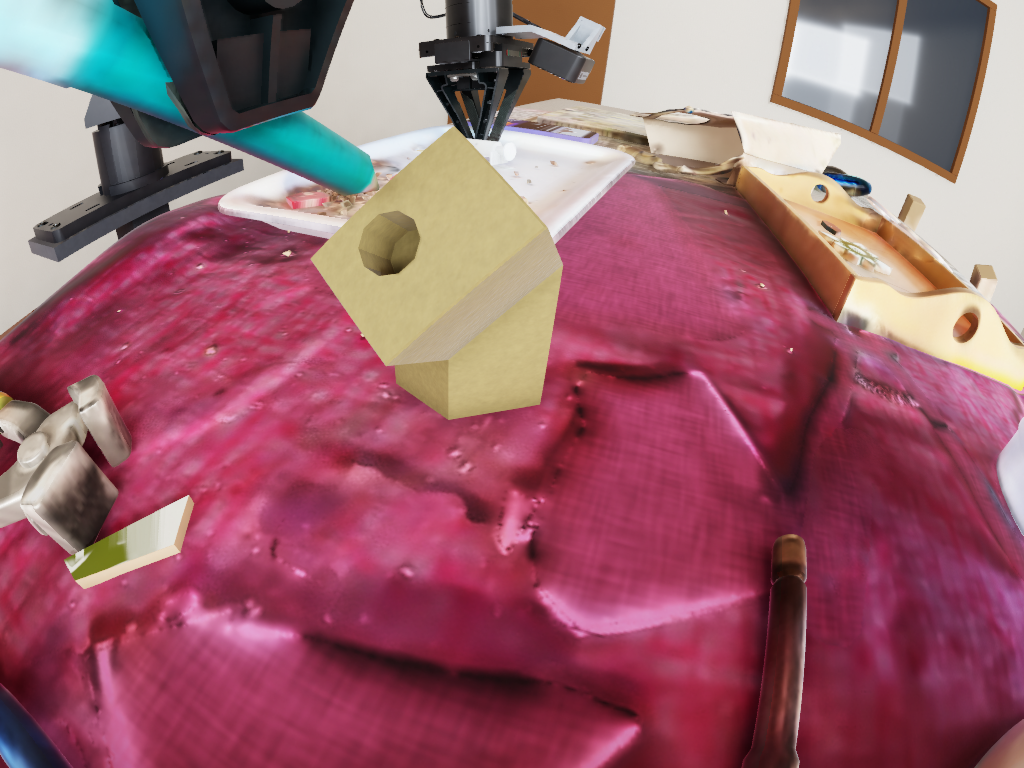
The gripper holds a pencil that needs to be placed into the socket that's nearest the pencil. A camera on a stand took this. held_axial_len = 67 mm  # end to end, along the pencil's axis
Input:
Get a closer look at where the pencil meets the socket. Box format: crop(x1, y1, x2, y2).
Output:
crop(250, 60, 490, 300)
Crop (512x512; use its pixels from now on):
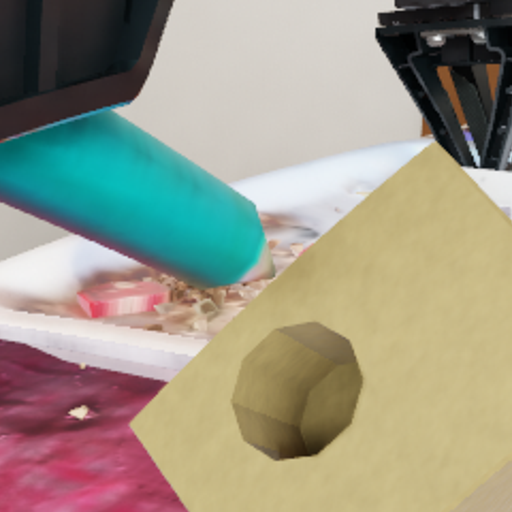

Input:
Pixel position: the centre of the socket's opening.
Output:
[295, 390]

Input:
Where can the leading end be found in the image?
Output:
[271, 273]

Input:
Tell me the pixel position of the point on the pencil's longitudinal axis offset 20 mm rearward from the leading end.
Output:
[129, 196]

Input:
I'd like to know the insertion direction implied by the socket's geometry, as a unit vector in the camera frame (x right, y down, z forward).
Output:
[0.18, -0.08, 0.98]

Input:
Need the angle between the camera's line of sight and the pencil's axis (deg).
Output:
30

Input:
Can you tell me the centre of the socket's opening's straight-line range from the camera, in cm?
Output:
8.7 cm

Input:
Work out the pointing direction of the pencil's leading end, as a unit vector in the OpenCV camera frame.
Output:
[0.17, -0.14, 0.98]

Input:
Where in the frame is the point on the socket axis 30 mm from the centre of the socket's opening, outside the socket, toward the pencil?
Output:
[84, 295]

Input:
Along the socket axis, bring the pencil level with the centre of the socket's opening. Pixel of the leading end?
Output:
[320, 306]

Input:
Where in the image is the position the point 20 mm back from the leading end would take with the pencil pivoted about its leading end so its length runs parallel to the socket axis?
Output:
[128, 179]

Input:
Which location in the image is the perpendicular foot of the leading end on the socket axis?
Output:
[242, 366]

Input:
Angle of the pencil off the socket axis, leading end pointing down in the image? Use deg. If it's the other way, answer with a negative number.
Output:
-3

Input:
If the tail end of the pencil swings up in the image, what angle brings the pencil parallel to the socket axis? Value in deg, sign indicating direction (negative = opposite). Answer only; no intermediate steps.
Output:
3

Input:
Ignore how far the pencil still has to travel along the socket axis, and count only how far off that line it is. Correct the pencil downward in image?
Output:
Yes
